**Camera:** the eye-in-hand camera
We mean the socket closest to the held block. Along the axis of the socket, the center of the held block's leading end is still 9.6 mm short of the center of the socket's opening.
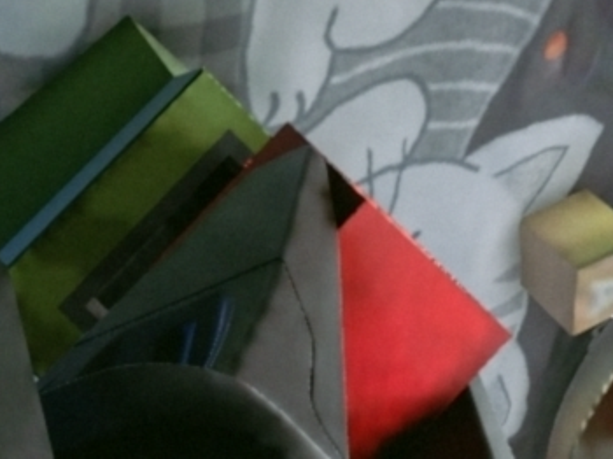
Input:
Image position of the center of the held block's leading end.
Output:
(284, 251)
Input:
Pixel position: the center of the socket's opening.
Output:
(230, 298)
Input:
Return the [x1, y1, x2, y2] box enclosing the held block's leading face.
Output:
[147, 120, 410, 374]
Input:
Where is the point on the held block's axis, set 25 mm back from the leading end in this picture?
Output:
(346, 339)
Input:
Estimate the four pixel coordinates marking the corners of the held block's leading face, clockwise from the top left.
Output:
(287, 120), (410, 235), (282, 374), (147, 269)
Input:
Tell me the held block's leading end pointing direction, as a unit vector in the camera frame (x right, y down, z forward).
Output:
[-0.28, -0.23, 0.93]
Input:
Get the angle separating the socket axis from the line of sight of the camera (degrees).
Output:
15.6 degrees
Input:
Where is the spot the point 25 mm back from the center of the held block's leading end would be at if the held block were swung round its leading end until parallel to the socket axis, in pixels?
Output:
(333, 281)
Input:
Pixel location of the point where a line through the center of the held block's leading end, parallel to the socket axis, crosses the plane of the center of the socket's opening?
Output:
(270, 243)
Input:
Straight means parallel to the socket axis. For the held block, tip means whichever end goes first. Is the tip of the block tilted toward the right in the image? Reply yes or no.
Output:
no
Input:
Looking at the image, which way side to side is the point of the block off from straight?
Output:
Left
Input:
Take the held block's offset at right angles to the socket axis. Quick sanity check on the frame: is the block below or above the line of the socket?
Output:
Above
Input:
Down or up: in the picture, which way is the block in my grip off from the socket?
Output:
up
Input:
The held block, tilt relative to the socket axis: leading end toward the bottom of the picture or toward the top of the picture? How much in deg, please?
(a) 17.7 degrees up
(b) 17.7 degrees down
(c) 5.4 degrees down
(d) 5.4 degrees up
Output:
a
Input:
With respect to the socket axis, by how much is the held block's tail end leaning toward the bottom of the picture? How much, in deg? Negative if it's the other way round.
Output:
+17.7
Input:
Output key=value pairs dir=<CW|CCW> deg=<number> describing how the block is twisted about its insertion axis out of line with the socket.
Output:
dir=CCW deg=3.6
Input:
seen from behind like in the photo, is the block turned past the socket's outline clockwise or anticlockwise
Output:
anticlockwise
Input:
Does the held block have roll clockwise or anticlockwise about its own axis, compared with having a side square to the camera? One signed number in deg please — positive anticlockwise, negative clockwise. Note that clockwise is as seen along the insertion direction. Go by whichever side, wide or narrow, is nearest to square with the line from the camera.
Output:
+12.5
